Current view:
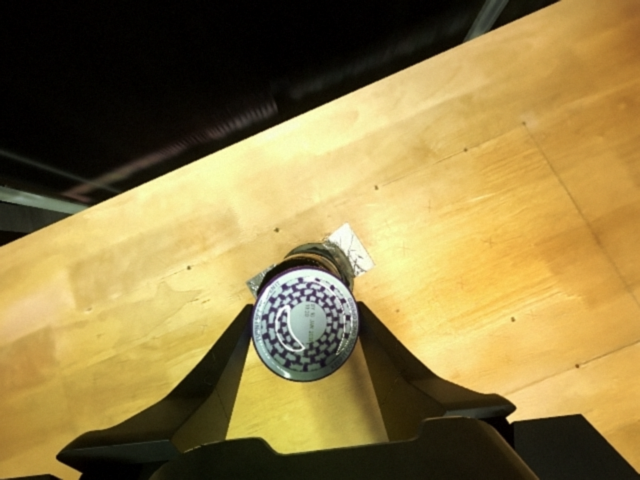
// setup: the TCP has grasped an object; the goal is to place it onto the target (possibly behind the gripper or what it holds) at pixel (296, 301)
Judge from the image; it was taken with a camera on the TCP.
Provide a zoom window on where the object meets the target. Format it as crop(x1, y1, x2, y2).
crop(220, 230, 400, 410)
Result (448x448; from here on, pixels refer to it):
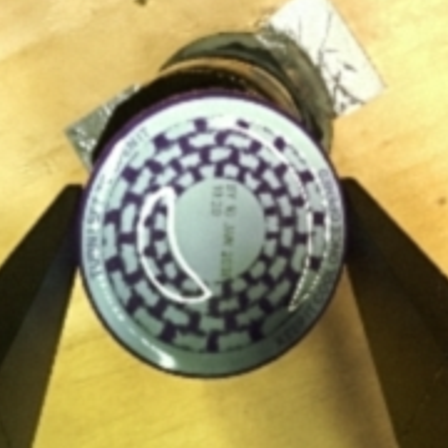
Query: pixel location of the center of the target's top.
(191,176)
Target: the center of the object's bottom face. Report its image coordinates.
(215,223)
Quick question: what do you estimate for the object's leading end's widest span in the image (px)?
282 px
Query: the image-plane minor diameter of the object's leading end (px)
263 px
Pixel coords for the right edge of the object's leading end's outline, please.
(343,219)
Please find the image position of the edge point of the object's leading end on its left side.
(77,226)
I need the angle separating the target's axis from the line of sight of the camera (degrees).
14.9°
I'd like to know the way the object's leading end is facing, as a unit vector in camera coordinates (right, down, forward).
[-0.13, 0.17, 0.98]
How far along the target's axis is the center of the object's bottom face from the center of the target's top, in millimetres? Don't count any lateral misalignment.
Hard to tell when looking along the axis: probably 9 to 25 mm. A look from the side would settle it.
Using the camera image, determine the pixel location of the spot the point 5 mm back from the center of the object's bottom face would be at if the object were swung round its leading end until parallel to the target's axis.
(212,229)
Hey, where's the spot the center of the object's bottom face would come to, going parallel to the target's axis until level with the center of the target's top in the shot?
(222,206)
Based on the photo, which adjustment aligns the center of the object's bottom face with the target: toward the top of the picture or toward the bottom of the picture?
up
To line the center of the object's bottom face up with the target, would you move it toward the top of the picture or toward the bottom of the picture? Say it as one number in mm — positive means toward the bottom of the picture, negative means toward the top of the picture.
-8.2
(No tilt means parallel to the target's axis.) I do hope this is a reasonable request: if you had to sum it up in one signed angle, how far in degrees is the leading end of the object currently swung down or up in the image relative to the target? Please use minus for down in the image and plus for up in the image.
-4.0°
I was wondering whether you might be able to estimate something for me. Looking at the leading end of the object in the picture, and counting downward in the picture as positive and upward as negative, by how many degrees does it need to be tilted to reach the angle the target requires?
-4.0°
